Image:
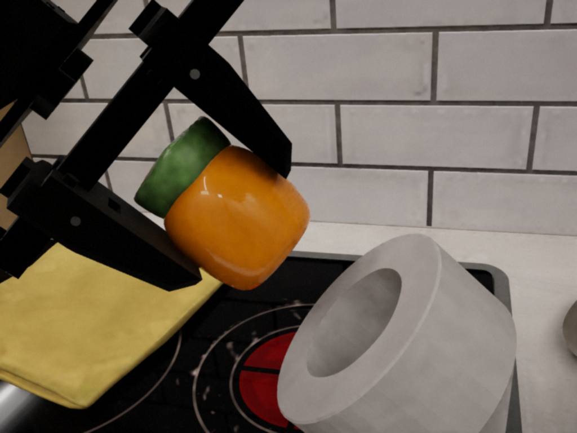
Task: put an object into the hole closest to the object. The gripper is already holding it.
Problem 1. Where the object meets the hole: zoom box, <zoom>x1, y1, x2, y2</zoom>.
<zoom>130, 73, 490, 433</zoom>
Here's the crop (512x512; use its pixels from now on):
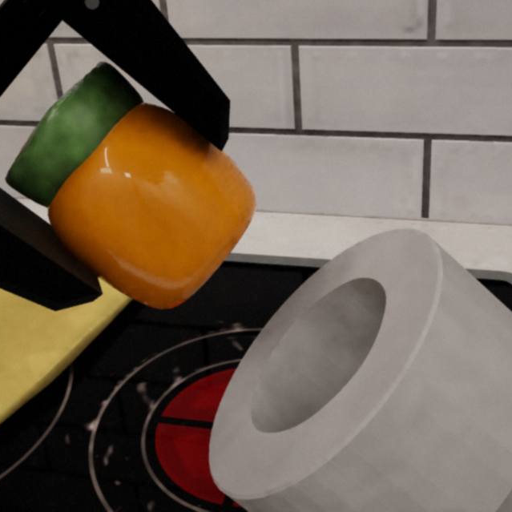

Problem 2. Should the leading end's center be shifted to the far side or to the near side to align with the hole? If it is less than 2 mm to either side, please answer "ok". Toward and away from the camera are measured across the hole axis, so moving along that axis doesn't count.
near side

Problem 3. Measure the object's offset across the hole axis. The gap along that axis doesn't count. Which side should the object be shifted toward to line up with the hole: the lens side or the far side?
the lens side

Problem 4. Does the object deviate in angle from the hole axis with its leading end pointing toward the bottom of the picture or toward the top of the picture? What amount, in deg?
1° down

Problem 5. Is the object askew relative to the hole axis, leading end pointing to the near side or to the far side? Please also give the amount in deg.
8° to the near side

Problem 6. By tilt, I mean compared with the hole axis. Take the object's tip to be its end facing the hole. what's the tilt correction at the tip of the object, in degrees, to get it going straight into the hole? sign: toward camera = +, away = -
-8°
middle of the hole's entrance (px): [315, 352]
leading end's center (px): [215, 259]
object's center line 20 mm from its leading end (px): [146, 199]
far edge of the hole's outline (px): [288, 329]
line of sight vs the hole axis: 66°
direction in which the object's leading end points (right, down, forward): [0.75, 0.65, 0.10]

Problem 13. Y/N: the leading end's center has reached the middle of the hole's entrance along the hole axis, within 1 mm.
no
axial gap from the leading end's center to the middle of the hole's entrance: 27 mm
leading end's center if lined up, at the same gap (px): [221, 274]
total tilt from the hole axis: 8°
